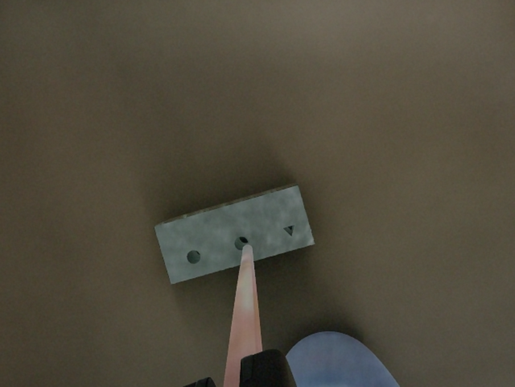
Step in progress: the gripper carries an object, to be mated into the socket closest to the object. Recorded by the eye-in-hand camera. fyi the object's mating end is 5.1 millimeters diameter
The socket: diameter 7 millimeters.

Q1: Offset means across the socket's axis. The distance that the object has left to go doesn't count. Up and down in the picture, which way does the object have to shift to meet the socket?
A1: Up

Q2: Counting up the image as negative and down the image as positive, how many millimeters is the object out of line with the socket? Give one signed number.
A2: +2 mm

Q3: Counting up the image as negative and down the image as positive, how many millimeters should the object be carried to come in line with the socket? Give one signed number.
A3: -2 mm

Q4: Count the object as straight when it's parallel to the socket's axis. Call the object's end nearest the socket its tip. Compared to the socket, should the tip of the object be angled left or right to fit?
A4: Right.

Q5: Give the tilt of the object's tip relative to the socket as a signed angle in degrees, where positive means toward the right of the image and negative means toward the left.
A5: -4°

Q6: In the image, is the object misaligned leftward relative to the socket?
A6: No

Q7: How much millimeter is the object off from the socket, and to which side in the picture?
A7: 4 mm to the right
